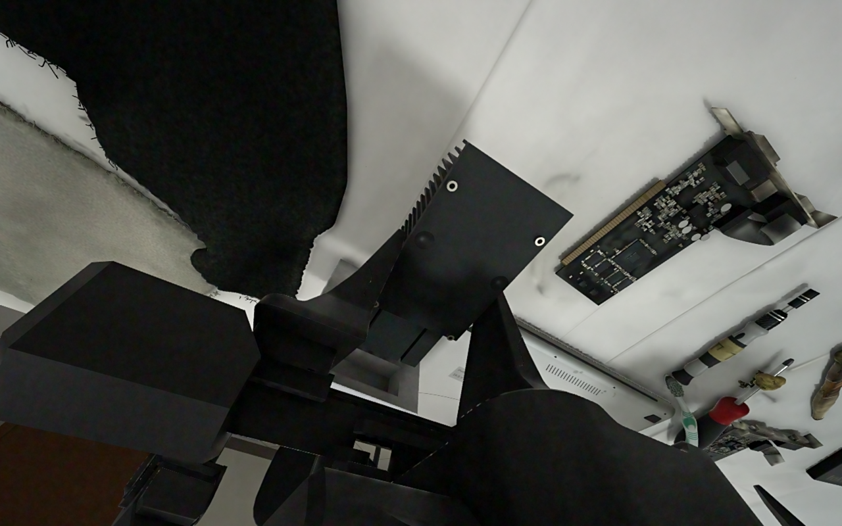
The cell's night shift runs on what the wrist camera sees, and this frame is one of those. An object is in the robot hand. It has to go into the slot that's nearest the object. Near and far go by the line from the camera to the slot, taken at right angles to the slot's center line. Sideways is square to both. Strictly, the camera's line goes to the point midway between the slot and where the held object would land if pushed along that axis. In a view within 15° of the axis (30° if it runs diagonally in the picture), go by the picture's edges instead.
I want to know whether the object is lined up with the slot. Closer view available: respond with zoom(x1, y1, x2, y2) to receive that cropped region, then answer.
zoom(300, 100, 640, 440)
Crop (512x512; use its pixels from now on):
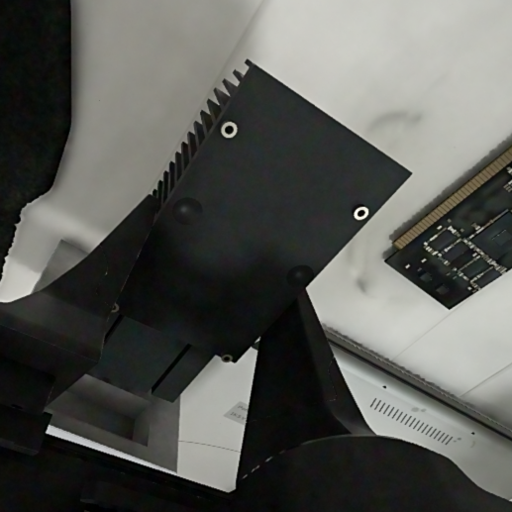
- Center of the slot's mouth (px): [93, 400]
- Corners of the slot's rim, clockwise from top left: [40, 354], [152, 402], [147, 446], [22, 398]
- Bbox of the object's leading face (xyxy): [59, 328, 173, 403]
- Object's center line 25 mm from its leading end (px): [146, 331]
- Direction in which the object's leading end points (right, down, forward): [-0.51, 0.74, 0.44]
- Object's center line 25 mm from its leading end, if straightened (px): [148, 334]
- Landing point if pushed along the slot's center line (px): [110, 377]
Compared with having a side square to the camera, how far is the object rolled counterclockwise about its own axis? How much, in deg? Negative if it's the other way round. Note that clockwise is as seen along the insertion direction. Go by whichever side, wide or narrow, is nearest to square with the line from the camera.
21
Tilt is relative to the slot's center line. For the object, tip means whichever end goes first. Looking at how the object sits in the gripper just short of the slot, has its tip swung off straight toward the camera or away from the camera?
Its tip has swung 2° toward the camera.
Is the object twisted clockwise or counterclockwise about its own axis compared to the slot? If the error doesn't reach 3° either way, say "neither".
neither
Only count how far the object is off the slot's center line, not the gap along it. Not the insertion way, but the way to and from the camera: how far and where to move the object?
15.9 mm closer to the camera
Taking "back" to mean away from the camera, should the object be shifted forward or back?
forward
